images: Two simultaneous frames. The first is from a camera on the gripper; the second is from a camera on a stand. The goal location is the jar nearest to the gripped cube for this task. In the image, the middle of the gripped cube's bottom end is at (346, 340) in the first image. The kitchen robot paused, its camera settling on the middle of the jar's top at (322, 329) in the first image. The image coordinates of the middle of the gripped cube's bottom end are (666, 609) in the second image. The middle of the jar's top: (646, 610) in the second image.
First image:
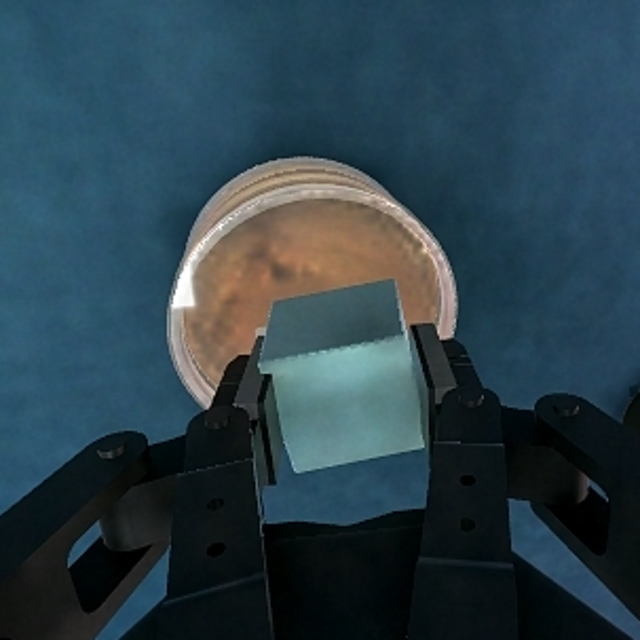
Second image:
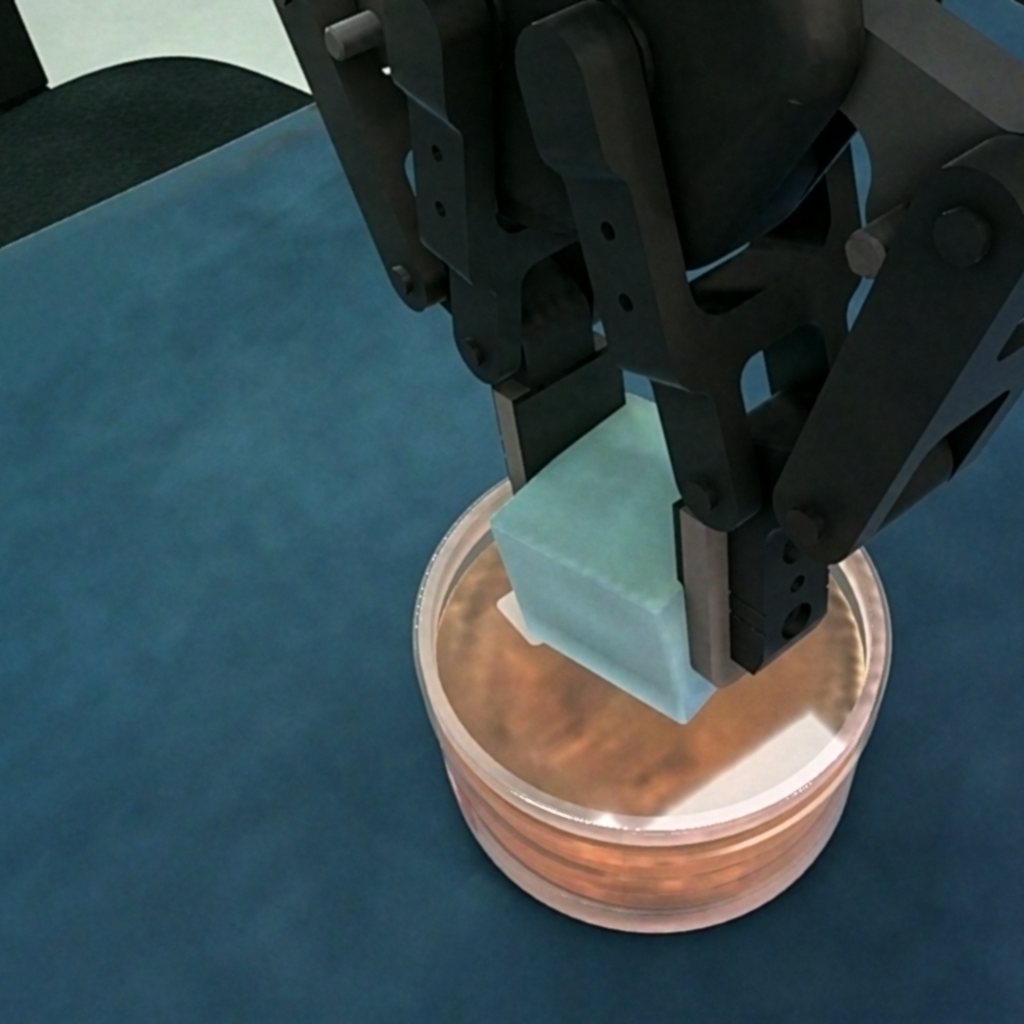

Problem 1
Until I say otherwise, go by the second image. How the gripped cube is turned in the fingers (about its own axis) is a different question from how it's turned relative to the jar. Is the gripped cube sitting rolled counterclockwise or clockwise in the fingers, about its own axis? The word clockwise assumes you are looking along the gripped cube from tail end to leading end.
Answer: Counterclockwise
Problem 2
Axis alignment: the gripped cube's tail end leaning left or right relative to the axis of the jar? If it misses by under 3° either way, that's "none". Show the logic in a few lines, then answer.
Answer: Leading end at (666, 609)
30 mm back along its center line: (640, 493)
If it were straight, that would be at (668, 503)
The difference has a component of 29.0 px left
At about 6.27 px/mm, that's 29.0 / 6.27 = 4.6 mm
Its tail end leans asin(4.6 / 30) = 9° that way, so its leading end points right
=> Left
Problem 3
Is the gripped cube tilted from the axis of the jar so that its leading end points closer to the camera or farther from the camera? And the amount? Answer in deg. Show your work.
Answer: Leading end at (666, 609)
30 mm back along its center line: (640, 493)
If it were straight, that would be at (668, 503)
The difference has a component of 11.7 px farther from the camera
At about 4.82 px/mm, that's 11.7 / 4.82 = 2.4 mm
Its tail end leans asin(2.4 / 30) = 5° that way, so its leading end points closer to the camera
=> Closer, 5°
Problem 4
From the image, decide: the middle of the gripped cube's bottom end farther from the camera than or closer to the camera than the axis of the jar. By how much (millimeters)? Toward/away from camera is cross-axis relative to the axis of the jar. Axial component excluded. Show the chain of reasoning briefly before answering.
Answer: The second image: leading end at (666, 609), jar at (646, 610)
The first image: leading end at (346, 340), jar at (322, 329)
Let g be the gap along the axis, d the offset away from the second image's camera, and s the offset to the right in the second image
s ≈ 3.5 mm
In the second image it looks 0.3 mm out along the axis: 0.56 g + 0.83 d - 0.01 s = 0.3
In the first image it looks 5.4 mm out along the axis: 0.48 g - 0.7 d - 0.53 s = 5.4
Solving: g = 7.9 mm, d = -4.9 mm
=> Closer, 4.9 mm
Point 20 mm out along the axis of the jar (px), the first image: (332, 362)
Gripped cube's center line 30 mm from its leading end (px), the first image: (347, 406)
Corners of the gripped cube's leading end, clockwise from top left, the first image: (269, 300), (395, 275), (415, 377), (302, 400)
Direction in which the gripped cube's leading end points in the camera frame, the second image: [0.23, 0.68, 0.70]
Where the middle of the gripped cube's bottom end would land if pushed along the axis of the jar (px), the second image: (665, 633)
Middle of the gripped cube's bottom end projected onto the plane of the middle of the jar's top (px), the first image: (342, 328)
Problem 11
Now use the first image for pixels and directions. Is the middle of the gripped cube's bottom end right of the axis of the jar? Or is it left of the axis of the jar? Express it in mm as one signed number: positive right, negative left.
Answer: 5.7
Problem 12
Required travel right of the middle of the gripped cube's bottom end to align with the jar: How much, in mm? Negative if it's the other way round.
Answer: -5.7
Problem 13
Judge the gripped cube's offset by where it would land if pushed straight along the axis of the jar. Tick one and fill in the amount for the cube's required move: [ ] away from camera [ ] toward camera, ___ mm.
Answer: Toward camera, 2.0 mm
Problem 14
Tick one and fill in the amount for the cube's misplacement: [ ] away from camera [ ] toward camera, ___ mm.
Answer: Away from camera, 2.0 mm
